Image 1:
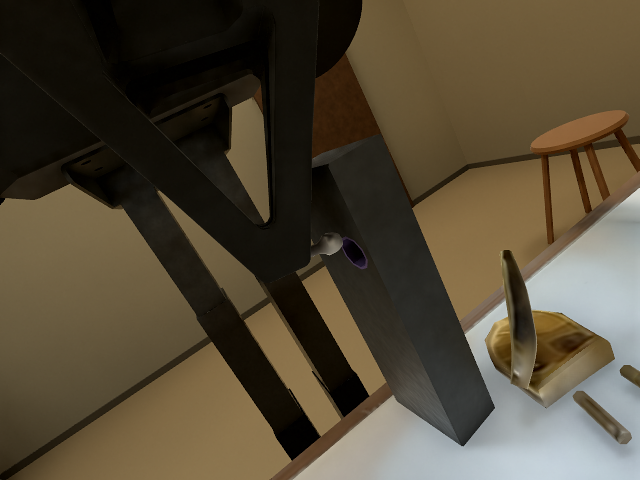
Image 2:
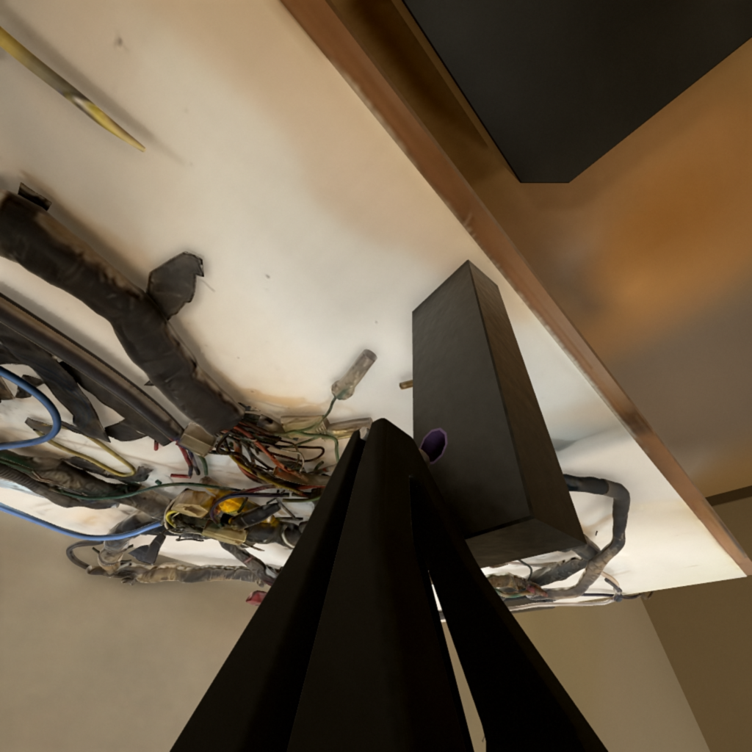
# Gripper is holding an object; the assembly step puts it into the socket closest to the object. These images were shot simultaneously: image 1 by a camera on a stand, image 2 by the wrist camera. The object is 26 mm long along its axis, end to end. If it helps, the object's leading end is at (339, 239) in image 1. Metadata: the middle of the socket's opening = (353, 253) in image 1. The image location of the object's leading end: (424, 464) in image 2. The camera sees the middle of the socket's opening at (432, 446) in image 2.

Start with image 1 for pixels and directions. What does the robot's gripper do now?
Swing the object's back end 11 degrees down in the image and 6 degrees closer to the camera, pivoting on its leading end. Move the object 6.0 mm down in the image and 3.5 mm farther from the camera. Then slide it straight in.
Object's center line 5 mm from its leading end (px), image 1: (325, 245)
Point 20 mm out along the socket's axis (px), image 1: (303, 290)
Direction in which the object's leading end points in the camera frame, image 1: [0.88, -0.38, 0.26]
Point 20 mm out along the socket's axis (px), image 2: (382, 419)
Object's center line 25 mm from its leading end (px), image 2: (365, 435)
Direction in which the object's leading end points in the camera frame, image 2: [0.68, 0.44, 0.58]
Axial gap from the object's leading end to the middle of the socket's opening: 2.7 mm
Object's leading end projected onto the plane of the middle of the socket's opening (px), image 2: (431, 467)
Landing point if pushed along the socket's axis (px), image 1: (346, 234)
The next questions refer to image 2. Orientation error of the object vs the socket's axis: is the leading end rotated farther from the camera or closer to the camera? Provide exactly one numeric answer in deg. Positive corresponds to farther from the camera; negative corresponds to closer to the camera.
+12
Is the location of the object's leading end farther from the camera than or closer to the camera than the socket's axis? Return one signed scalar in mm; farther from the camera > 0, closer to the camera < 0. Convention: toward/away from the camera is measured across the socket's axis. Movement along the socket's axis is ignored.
-3.7
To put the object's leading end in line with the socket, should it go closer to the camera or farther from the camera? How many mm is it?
Farther, 3.7 mm
